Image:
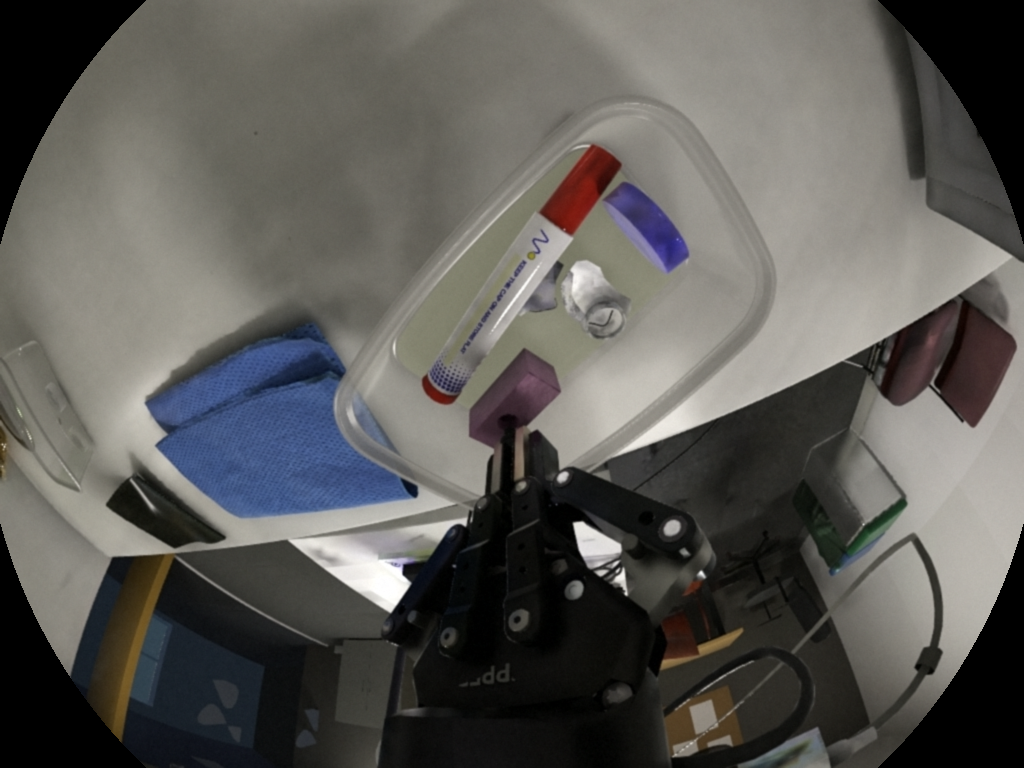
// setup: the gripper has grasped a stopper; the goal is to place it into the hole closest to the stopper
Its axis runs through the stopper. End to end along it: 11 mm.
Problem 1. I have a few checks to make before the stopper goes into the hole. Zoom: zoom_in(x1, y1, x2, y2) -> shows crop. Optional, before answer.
zoom_in(460, 380, 560, 480)
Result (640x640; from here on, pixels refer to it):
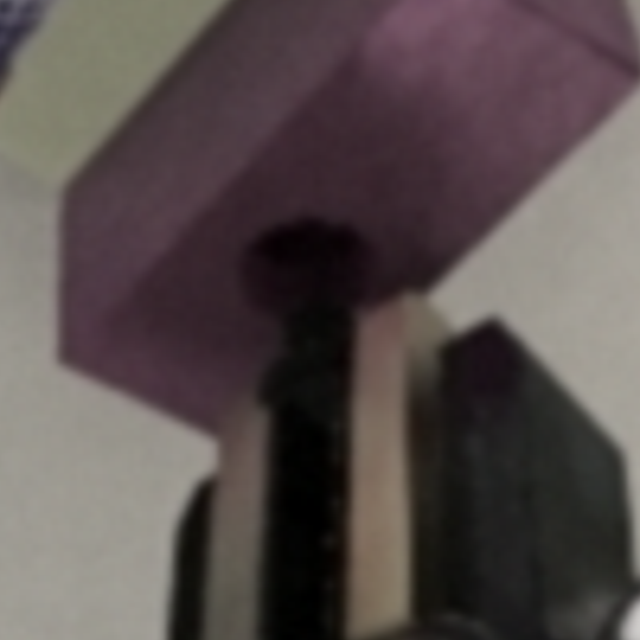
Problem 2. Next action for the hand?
Tilt the stopper's rear end 3° away from the camera, pivoting on its leading end. Move the stopper 3.5 mm towards the camera. Then slide it straight in.
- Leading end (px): x=317, y=323
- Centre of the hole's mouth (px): x=308, y=273
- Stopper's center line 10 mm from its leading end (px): x=328, y=408
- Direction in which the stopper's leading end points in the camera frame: [-0.09, -0.54, 0.84]
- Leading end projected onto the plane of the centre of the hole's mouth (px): x=315, y=305
